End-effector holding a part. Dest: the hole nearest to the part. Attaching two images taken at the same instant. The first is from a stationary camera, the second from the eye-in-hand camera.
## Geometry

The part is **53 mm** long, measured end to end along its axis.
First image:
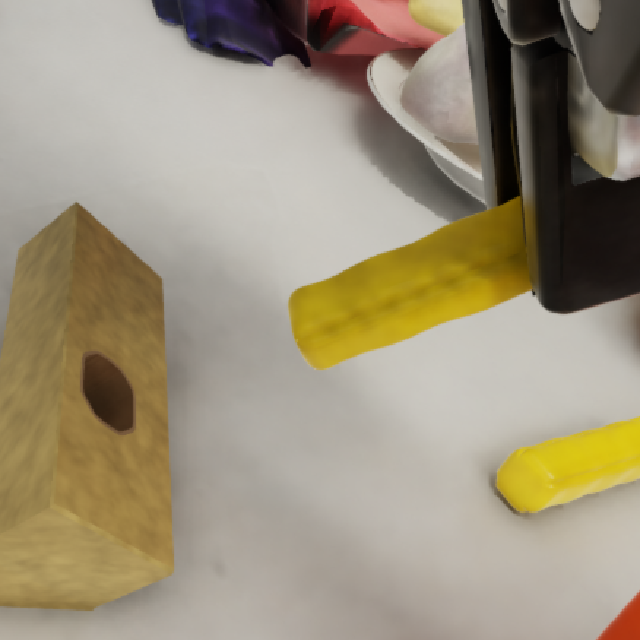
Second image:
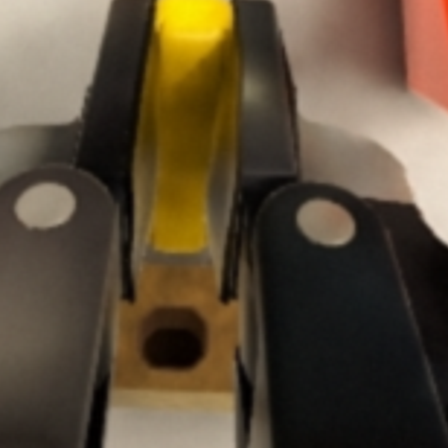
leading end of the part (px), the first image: (297, 334)
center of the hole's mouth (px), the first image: (109, 391)
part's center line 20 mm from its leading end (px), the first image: (431, 281)
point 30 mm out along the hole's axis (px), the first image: (260, 296)
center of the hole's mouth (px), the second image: (173, 337)
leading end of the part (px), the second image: (178, 232)
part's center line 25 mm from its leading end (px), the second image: (184, 142)
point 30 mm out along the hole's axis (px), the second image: (176, 287)
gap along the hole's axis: 30 mm
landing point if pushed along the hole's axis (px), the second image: (175, 288)
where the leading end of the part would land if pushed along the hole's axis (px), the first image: (149, 420)
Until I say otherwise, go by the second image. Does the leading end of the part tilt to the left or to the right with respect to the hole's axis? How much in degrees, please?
0°
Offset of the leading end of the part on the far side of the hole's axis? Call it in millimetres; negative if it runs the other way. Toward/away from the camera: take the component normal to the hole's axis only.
10
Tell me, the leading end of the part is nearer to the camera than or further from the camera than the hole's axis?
further
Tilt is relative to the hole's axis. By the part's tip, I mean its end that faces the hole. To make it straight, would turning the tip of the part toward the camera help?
No
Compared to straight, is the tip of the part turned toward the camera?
Yes
